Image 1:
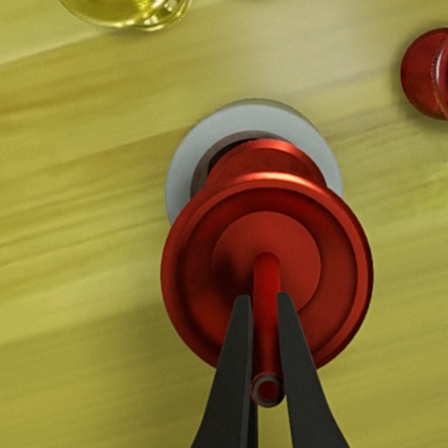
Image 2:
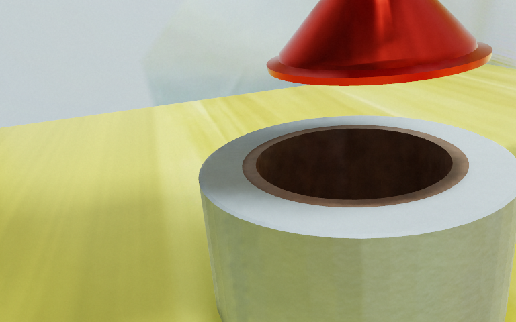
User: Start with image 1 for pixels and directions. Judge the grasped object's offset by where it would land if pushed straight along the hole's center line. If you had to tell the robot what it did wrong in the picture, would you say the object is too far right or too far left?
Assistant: I'd say it's too far right.
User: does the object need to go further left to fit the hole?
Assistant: yes
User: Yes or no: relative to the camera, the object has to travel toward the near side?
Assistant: No
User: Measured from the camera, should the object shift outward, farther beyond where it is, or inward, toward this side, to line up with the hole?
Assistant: Outward
